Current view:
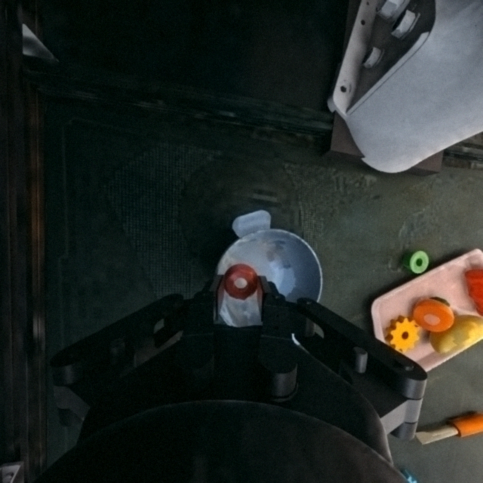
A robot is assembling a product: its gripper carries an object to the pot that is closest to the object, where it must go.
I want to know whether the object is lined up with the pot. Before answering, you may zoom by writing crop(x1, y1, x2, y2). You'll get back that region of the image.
crop(100, 120, 390, 410)
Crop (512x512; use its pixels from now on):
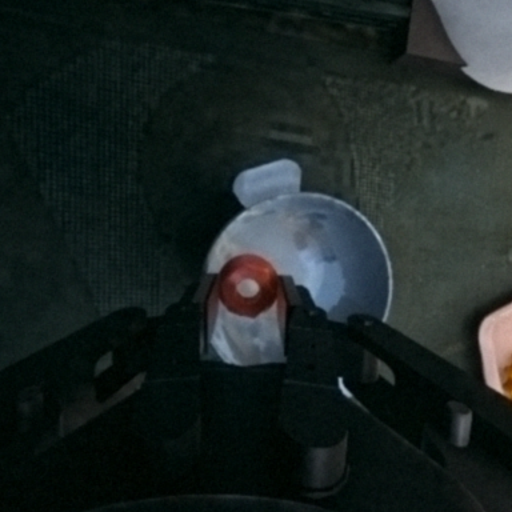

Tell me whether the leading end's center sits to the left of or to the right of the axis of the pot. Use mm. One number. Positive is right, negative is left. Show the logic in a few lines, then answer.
Leading end at (248, 285), pot at (301, 292)
Gap along the axis ≈ 8.7 mm
Pushed straight in, it lands at (245, 280)
Its miss has a component of 56.0 px left
Scale that way ≈ 1.73 px/mm
Offset = 56.0 / 1.73 = 32.4 mm
Answer: -32.4

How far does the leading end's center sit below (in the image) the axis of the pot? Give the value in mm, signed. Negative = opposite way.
-8.7

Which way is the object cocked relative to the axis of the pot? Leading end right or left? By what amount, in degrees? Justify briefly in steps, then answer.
Leading end at (248, 285)
10 mm back along its center line: (247, 290)
If it were straight, that would be at (251, 291)
The difference has a component of 3.6 px left
At about 2.0 px/mm, that's 3.6 / 2.0 = 1.8 mm
Its rear end leans asin(1.8 / 10) = 10° that way, so its leading end points right
Answer: right, 10°
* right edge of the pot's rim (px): (389, 287)
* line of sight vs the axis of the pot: 26°
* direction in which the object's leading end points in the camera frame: [0.01, -0.03, 1.00]
